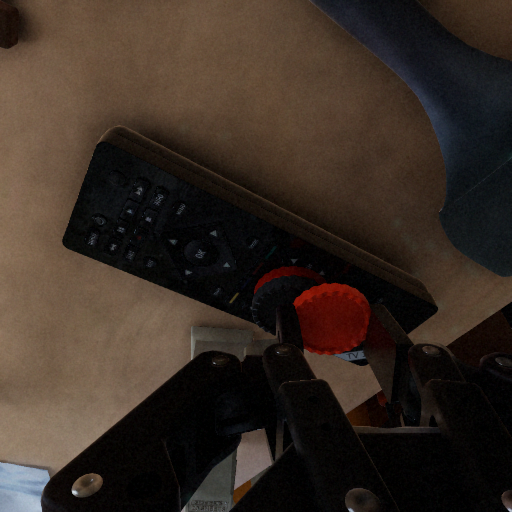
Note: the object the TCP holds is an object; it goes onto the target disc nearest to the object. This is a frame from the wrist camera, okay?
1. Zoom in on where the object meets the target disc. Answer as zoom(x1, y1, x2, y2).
zoom(210, 190, 480, 460)
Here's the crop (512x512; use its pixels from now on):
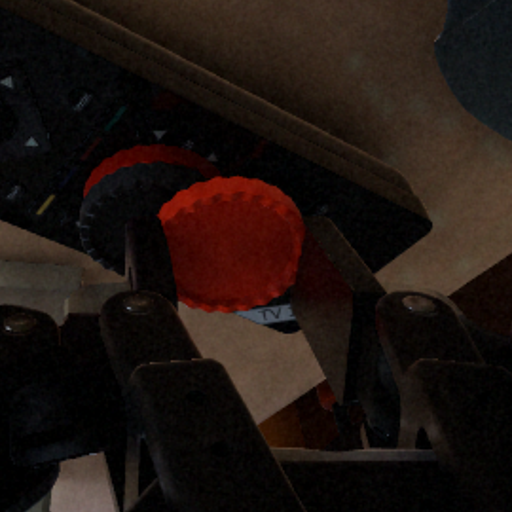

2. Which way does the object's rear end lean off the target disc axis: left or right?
Right

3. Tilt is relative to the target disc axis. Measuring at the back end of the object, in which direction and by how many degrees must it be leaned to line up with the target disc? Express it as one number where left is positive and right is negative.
+2°

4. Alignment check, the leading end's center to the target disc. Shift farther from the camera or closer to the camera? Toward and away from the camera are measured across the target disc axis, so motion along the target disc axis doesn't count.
Farther

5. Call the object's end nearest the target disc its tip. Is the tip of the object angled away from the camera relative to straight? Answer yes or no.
yes

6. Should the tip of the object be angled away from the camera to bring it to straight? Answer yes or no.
no
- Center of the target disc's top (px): [154, 234]
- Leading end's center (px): [225, 237]
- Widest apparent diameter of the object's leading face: 155 px
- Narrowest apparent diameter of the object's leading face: 117 px
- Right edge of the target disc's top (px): [229, 227]
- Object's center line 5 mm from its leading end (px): [228, 252]
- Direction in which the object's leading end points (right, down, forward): [0.00, -0.53, 0.85]
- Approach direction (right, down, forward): [0.02, -0.65, 0.76]
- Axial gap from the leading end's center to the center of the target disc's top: 3.6 mm
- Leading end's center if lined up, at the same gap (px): [154, 246]
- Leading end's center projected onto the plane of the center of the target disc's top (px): [223, 224]
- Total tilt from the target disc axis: 8°
